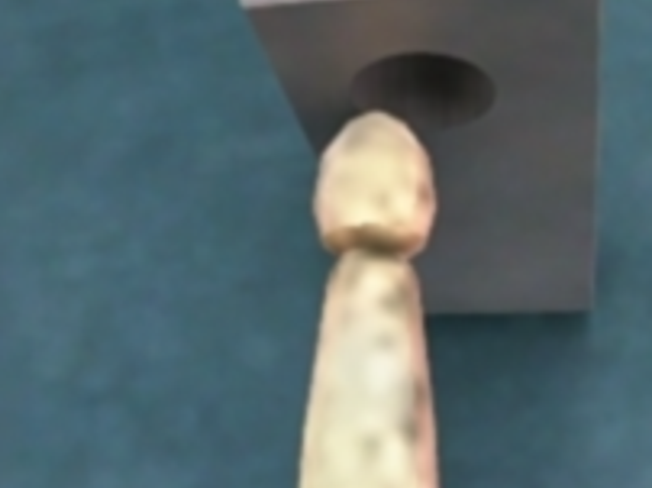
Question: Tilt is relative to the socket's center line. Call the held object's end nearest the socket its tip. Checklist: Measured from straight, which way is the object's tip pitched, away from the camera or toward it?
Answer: The tip is pitched 4° toward the camera.
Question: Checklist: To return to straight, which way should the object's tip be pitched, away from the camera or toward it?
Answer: The tip should be pitched 4° away from the camera.
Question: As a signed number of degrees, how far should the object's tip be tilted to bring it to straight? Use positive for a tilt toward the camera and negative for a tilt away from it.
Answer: -4°
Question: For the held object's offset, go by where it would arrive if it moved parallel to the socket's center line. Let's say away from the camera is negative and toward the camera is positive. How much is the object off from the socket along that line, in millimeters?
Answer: -3 mm
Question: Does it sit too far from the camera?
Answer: Yes.
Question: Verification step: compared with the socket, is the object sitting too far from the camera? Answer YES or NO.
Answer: YES
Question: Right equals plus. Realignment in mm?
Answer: 5 mm
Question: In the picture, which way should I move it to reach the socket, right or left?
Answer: right
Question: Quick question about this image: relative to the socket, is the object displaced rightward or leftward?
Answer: It's displaced leftward.
